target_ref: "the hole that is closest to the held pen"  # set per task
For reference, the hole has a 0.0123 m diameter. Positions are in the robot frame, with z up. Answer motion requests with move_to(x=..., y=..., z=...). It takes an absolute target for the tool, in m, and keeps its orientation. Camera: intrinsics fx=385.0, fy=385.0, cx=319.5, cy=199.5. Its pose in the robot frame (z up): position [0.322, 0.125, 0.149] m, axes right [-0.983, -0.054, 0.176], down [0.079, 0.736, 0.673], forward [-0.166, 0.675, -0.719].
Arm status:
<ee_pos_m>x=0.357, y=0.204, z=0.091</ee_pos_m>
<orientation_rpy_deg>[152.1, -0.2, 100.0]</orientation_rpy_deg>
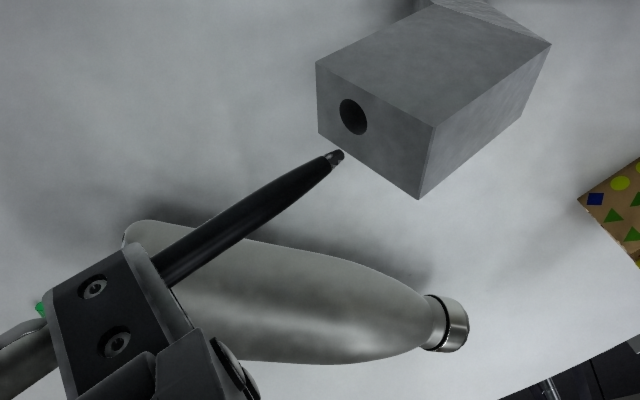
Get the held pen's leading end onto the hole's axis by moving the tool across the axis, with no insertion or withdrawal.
move_to(x=0.361, y=0.199, z=0.086)
